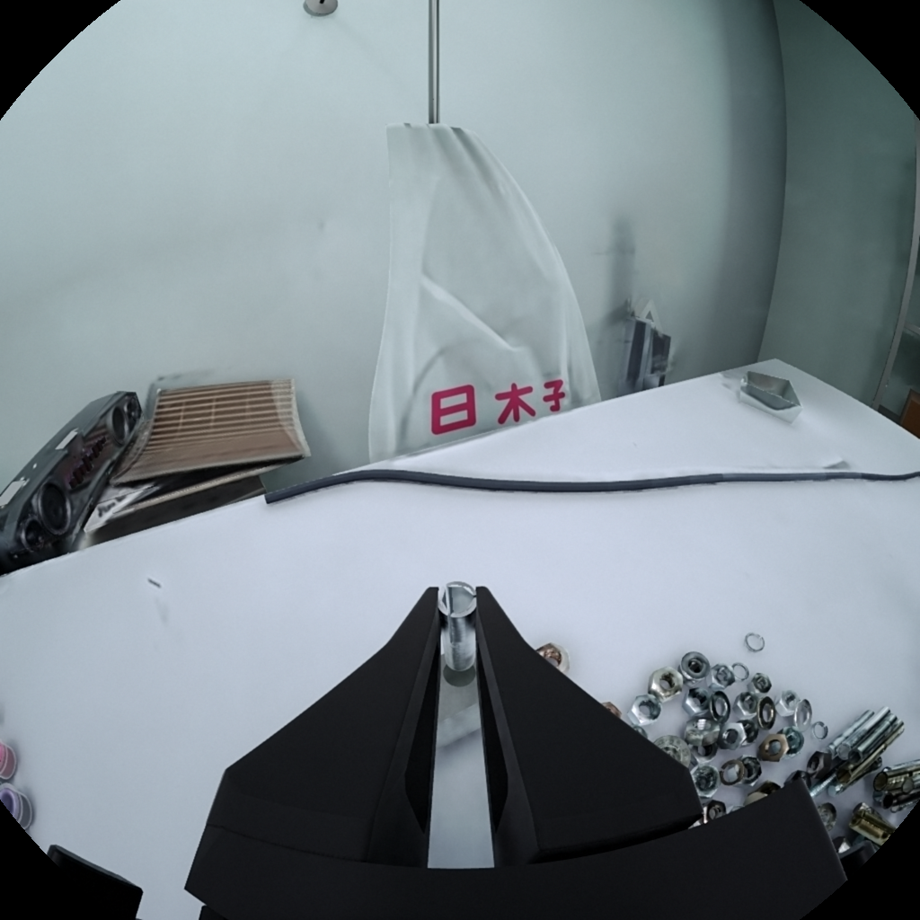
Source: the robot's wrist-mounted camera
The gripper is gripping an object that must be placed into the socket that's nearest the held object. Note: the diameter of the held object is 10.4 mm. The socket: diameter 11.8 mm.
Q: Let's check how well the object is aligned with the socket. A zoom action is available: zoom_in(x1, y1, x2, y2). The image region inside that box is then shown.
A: zoom_in(410, 590, 550, 730)
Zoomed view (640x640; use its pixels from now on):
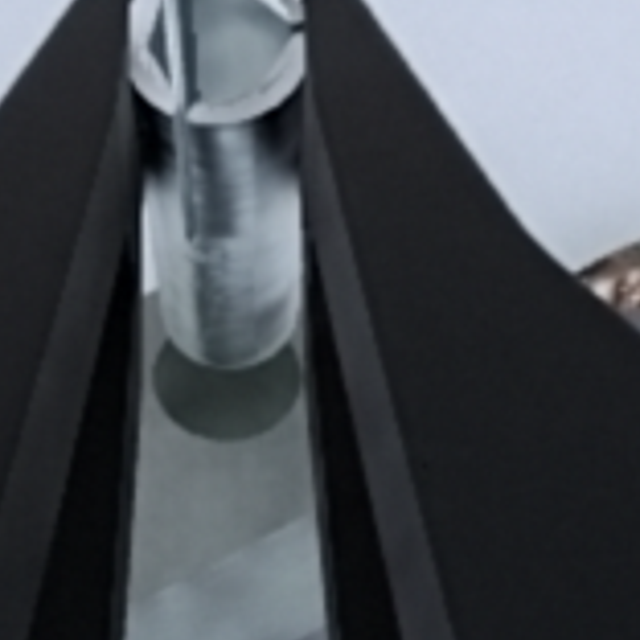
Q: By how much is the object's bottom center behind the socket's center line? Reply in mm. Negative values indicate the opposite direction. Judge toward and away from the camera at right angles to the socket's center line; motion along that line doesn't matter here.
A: +2.6
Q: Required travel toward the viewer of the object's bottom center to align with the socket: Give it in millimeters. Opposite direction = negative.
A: +2.6
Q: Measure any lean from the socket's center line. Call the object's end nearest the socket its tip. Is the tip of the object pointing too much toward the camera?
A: No
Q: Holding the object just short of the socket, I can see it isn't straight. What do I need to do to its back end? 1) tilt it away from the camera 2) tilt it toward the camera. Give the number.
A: 1
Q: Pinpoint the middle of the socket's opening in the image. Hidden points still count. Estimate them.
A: (226, 376)
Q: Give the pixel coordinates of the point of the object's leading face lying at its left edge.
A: (161, 307)
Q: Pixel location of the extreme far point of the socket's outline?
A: (226, 312)
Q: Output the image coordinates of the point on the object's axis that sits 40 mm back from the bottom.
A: (218, 91)
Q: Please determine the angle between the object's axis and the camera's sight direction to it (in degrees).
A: 18.7 degrees
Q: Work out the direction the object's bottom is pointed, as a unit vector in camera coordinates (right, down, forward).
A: [0.02, 0.74, 0.68]
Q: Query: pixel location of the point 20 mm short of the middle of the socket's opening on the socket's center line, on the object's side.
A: (225, 259)
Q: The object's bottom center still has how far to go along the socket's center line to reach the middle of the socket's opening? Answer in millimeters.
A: 7.5 mm
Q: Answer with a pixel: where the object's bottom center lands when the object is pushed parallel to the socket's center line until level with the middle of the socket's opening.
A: (230, 348)
